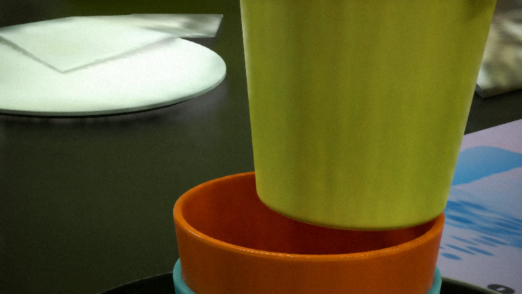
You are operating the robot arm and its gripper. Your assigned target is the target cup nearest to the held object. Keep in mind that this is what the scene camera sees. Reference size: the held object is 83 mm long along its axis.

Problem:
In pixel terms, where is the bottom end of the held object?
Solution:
[350, 201]
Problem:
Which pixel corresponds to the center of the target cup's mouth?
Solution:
[309, 209]
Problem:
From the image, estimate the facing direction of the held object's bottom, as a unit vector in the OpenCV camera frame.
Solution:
[-0.06, 0.95, 0.29]
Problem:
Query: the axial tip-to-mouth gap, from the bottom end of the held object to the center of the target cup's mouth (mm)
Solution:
1.5 mm
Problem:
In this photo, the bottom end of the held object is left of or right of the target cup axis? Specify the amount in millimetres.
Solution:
right, 12.0 mm
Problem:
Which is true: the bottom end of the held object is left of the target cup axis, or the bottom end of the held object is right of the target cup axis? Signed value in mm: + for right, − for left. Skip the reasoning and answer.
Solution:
12.0
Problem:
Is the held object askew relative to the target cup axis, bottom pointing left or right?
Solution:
left
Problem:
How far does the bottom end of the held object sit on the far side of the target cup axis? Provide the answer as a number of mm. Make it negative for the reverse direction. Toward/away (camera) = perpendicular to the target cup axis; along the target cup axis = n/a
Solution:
4.2
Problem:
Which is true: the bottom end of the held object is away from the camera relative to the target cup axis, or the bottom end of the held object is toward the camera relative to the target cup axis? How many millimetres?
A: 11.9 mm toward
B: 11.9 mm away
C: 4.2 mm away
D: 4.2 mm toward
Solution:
C
